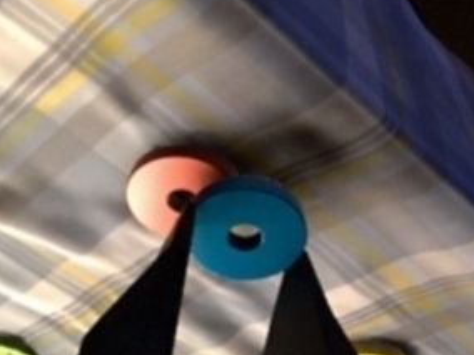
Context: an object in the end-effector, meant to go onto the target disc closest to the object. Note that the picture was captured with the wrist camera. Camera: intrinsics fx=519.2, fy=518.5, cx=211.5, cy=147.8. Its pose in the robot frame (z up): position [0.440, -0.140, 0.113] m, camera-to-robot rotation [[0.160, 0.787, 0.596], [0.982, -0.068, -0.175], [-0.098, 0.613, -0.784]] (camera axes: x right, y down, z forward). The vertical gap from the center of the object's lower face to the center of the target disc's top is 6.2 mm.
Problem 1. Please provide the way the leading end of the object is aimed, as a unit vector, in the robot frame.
[0.07, -0.05, -1.00]
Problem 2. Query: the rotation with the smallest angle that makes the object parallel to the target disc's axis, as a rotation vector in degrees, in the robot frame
[3, 4, 0]
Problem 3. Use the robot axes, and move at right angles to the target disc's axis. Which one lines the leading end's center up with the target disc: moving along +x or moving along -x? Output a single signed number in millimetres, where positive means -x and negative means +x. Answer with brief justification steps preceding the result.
Move right ≈ -24.2 mm, along [0.25, 0.97, 0.00]
Move farther from the camera ≈ -0.6 mm, along [0.97, -0.25, 0.00]
x: -24.2 × 0.25 + -0.6 × 0.97 = -6.6 mm
Answer: 6.6
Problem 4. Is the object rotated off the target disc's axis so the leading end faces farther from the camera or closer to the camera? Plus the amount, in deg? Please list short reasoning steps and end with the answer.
Leading end at [245, 223]
10 mm back along its center line: [244, 241]
If it were straight, that would be at [243, 243]
The difference has a component of 1.6 px closer to the camera
At about 1.89 px/mm, that's 1.6 / 1.89 = 0.8 mm
Its back end leans asin(0.8 / 10) = 5° that way, so its leading end points farther from the camera
Answer: Farther, 5°
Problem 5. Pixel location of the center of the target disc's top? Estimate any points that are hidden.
[183, 201]
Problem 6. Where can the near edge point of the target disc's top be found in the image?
[187, 156]
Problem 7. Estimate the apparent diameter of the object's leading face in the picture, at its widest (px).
120 px
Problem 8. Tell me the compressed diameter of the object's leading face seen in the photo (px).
90 px
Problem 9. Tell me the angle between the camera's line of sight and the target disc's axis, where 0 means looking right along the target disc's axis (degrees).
45°
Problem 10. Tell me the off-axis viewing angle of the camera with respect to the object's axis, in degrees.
42°
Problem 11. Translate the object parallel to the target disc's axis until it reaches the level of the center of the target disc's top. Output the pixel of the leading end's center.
[245, 211]
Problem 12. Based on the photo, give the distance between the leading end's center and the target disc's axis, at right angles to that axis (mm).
24.2 mm
